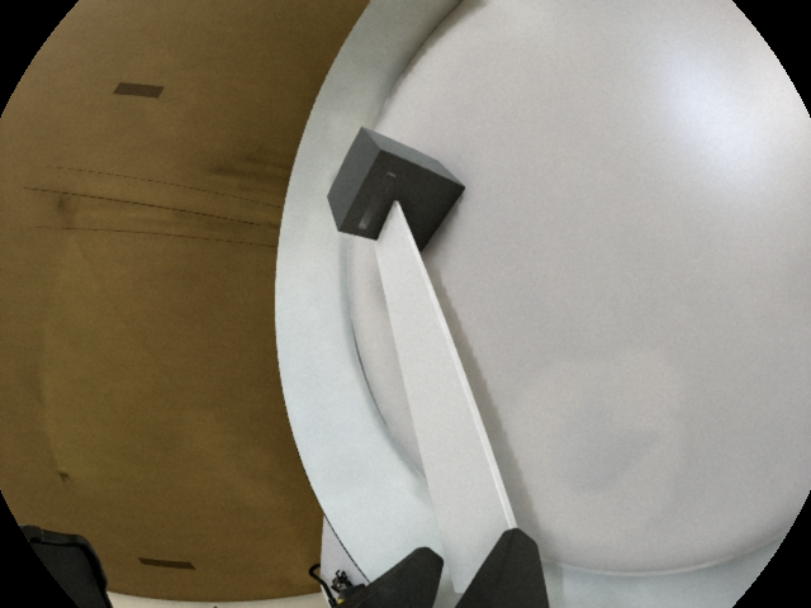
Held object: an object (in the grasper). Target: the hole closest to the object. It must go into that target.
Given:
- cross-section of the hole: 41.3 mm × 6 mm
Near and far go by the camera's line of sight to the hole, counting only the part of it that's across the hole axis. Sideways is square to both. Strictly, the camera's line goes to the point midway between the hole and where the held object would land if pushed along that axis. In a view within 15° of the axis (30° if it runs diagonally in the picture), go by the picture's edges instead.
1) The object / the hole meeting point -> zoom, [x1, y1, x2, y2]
[280, 90, 620, 430]
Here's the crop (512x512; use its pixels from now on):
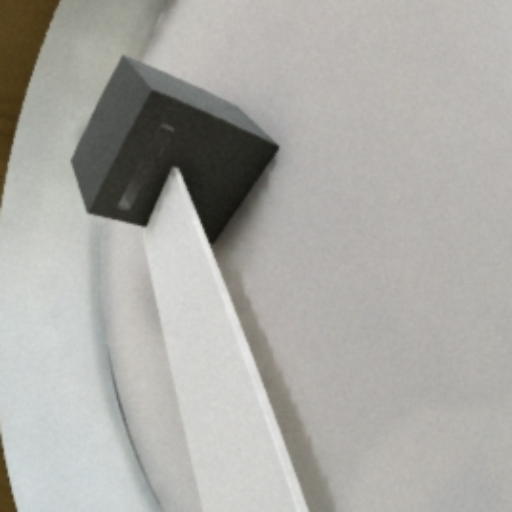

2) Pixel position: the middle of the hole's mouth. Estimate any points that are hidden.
(144, 169)

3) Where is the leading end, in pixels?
(159, 202)

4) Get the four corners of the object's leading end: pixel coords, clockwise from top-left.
(172, 166), (178, 168), (148, 235), (142, 234)

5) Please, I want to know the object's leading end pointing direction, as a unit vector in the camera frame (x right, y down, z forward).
[-0.19, -0.69, 0.70]

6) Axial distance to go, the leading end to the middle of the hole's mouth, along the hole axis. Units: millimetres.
1 mm

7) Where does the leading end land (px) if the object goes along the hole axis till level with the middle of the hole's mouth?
(158, 201)

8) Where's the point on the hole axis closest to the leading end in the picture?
(145, 170)

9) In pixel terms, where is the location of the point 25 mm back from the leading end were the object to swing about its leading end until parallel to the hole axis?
(177, 235)

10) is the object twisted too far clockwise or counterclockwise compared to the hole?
counterclockwise

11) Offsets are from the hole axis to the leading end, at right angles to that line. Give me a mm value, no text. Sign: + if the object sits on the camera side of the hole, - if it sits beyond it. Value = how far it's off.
-20

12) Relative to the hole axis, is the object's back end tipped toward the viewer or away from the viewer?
toward

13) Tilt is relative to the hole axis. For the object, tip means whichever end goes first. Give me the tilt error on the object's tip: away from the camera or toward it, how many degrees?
Away from the camera, 9°

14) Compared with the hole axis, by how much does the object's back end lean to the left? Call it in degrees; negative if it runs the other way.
6
